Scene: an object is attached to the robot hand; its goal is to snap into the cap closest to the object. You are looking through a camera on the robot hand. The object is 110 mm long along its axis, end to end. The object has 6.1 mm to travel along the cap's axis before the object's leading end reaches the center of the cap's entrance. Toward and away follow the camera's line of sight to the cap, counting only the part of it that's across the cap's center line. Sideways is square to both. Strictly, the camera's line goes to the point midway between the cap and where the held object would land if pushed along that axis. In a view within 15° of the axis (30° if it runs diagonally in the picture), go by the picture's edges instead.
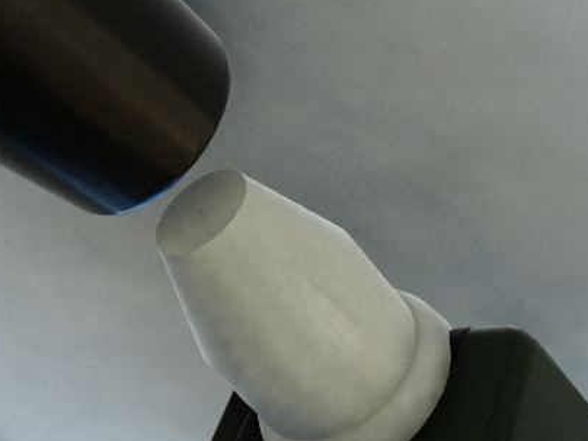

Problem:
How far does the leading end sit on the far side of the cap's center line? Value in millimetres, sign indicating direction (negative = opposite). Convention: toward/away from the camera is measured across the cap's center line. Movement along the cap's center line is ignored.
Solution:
-3.0

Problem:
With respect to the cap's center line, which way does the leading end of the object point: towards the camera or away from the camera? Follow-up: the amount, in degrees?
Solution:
Away, 6°

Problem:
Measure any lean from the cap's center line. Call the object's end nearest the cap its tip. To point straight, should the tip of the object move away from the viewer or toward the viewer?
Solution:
toward

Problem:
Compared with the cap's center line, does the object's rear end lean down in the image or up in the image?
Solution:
Down

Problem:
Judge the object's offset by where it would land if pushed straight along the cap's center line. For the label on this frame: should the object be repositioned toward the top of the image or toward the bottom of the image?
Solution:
Top

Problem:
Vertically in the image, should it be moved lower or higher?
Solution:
Higher
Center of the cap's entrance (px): (149, 121)
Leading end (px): (200, 211)
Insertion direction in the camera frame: [-0.61, -0.52, -0.60]
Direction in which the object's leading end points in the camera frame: [-0.54, -0.68, -0.49]
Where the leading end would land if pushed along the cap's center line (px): (142, 169)
